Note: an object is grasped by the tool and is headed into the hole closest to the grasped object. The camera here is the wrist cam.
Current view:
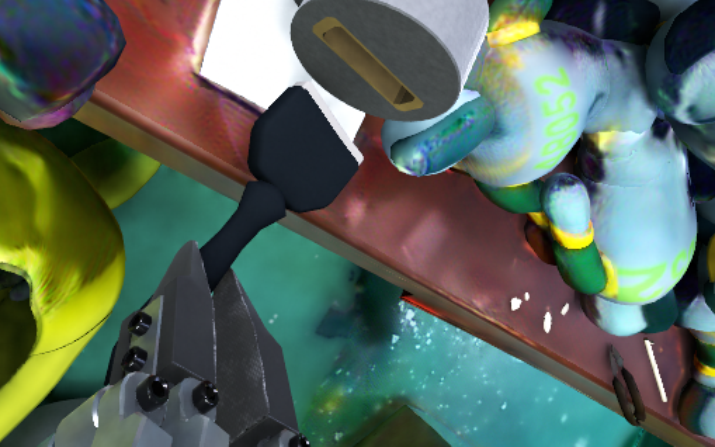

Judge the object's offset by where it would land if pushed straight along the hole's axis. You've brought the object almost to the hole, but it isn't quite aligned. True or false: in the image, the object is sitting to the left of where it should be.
True
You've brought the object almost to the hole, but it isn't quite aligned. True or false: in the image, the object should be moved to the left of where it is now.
False
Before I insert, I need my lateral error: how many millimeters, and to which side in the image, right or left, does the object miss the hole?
3.1 mm, left
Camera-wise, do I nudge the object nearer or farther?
nearer
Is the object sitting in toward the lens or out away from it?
out
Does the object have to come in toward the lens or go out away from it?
in
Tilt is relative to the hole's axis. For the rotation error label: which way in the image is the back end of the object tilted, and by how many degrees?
Left, 12°
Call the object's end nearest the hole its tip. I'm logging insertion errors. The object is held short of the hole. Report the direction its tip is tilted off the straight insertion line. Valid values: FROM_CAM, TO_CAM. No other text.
FROM_CAM
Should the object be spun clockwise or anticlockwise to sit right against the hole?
anticlockwise
